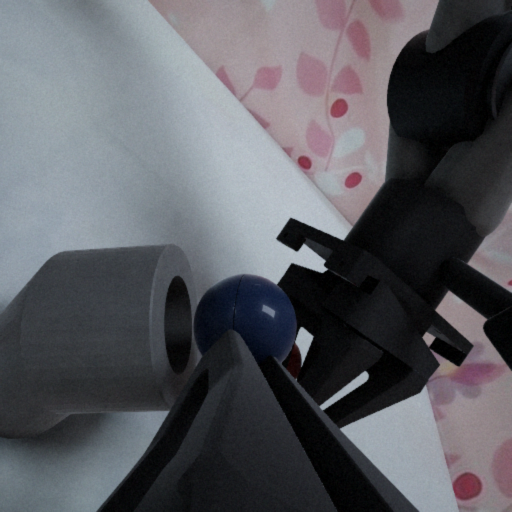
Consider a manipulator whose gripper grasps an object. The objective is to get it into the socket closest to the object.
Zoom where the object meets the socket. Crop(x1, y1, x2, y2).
crop(80, 190, 290, 400)
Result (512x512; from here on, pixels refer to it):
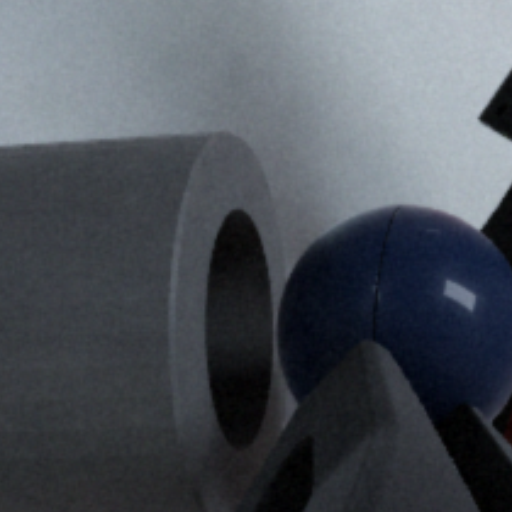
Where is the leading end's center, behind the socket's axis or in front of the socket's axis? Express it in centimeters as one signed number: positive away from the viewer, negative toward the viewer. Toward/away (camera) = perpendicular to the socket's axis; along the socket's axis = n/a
-0.63
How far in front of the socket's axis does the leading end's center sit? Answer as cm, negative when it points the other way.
0.63
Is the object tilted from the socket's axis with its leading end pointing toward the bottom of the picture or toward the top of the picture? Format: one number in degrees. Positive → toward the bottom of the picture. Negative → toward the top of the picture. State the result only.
-5
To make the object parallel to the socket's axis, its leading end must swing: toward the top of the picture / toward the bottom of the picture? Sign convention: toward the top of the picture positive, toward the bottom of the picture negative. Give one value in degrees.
-5
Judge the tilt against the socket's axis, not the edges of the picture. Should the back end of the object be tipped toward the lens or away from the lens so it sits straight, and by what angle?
Away from the lens, 5°
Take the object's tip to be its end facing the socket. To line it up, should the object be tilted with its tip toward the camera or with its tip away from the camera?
Tilt it 5° with its tip toward the camera.
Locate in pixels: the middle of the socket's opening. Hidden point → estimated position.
(243, 327)
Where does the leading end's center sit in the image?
(283, 324)
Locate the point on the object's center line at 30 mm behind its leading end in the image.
(492, 332)
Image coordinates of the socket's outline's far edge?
(273, 325)
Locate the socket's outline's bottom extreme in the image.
(245, 449)
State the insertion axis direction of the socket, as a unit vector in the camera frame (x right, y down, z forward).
[-0.99, 0.06, 0.08]
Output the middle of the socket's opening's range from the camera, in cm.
14.8 cm
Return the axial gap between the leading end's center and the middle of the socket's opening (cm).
0.77 cm
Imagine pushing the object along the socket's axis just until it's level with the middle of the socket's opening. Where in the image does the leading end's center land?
(230, 327)
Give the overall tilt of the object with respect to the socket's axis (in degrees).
7°
